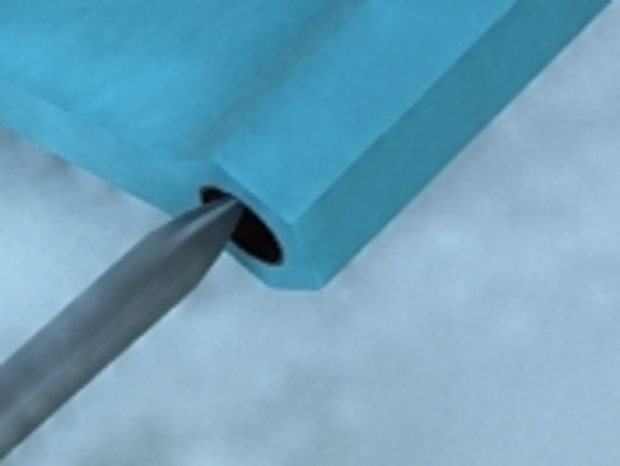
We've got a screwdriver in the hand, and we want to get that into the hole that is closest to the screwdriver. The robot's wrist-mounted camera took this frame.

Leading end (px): [237, 201]
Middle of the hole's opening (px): [241, 226]
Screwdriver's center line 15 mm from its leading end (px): [104, 323]
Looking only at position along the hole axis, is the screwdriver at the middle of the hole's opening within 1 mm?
Yes
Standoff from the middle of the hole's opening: 0.03 cm
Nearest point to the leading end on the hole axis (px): [238, 228]
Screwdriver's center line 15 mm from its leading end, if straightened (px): [111, 326]
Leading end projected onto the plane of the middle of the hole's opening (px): [240, 198]
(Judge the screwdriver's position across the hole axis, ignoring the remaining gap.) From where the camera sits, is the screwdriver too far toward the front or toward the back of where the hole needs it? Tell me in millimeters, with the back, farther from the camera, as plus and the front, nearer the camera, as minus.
-4.6 mm
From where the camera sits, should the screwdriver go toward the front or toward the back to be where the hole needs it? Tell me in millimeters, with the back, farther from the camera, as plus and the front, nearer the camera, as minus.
+4.6 mm
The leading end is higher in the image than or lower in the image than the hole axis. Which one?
Higher
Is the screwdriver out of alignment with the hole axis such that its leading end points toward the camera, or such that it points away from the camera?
Toward
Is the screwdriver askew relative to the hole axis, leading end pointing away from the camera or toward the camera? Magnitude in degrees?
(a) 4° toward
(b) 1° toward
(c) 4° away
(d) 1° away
a
